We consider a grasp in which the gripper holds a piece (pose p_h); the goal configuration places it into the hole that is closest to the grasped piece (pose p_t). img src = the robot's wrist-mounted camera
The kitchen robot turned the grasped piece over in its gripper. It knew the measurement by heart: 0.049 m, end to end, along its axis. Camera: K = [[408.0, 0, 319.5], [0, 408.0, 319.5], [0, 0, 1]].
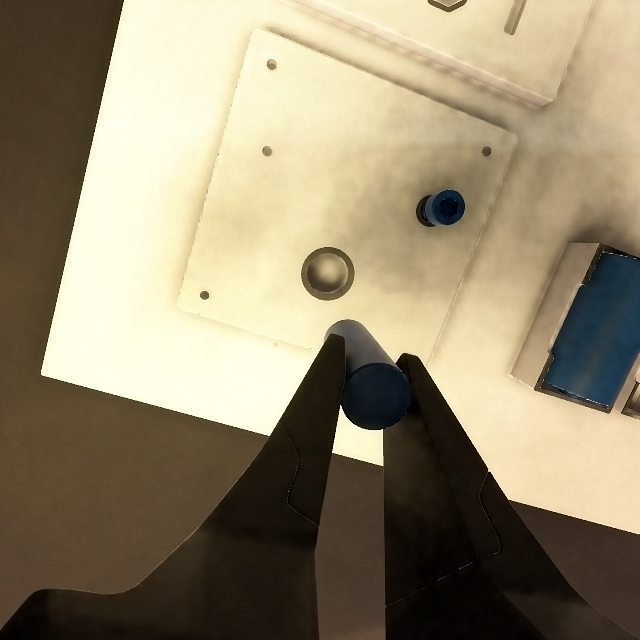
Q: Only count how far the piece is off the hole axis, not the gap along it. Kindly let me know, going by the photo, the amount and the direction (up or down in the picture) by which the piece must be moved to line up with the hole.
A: Up, 20 mm

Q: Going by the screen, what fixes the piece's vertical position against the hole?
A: Bring it higher

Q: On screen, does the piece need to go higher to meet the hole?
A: Yes

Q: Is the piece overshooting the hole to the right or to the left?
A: right
